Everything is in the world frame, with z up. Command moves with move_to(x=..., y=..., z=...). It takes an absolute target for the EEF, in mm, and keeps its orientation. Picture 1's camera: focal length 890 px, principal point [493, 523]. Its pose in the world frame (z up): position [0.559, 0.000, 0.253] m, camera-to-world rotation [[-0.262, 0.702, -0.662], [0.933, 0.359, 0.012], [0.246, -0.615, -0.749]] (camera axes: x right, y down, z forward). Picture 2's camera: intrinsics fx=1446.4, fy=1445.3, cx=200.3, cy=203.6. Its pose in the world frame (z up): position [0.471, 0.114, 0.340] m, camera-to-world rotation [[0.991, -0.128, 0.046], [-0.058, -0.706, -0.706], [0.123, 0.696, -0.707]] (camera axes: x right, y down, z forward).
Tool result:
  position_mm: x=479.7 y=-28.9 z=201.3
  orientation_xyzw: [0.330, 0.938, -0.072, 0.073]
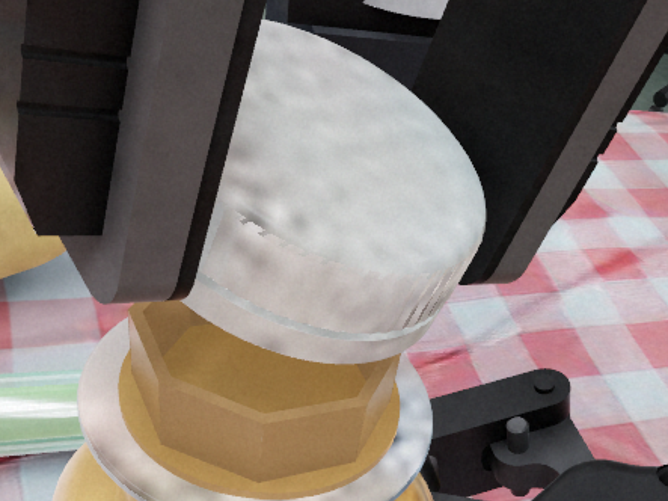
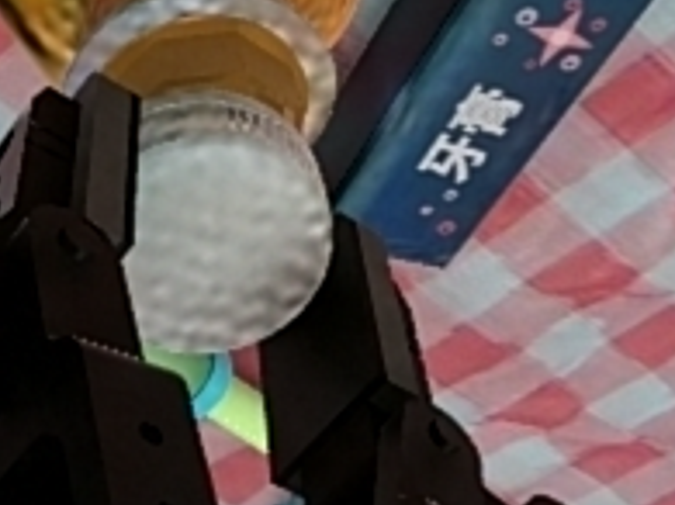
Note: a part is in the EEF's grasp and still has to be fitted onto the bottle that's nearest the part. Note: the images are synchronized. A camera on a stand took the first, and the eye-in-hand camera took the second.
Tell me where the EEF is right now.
x=479.7 y=-28.9 z=201.3

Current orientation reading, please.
[0.330, 0.938, -0.072, 0.073]
